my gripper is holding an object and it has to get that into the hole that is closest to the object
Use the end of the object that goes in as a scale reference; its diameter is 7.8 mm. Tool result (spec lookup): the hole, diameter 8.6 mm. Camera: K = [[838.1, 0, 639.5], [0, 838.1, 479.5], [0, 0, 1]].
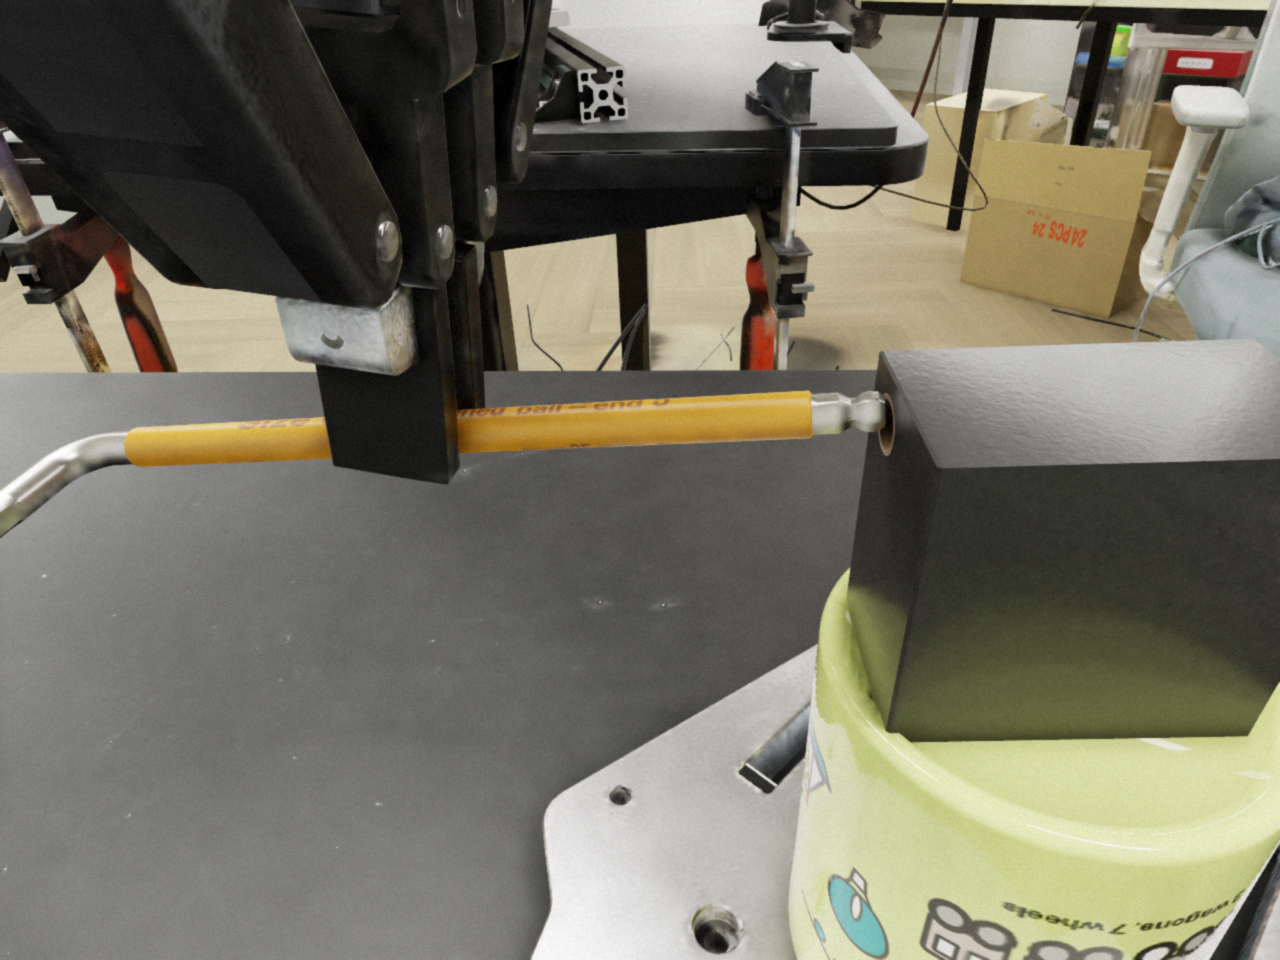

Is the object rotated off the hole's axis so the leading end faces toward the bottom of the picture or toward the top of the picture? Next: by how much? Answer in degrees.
1° up
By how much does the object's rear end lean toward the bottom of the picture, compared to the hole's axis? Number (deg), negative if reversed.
1
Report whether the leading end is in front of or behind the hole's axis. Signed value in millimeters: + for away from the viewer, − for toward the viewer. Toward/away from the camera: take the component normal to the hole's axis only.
-3.1
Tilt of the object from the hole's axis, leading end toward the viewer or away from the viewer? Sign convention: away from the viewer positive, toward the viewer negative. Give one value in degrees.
-11
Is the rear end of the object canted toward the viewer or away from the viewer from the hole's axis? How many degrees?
11° away
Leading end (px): (885,410)
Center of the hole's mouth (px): (886,424)
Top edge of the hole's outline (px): (885,398)
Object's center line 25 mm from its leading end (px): (728,418)
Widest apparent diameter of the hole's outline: 52 px
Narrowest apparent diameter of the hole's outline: 14 px
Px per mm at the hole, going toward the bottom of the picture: 6.1
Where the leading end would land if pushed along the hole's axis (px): (890,410)
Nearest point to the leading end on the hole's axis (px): (880,424)
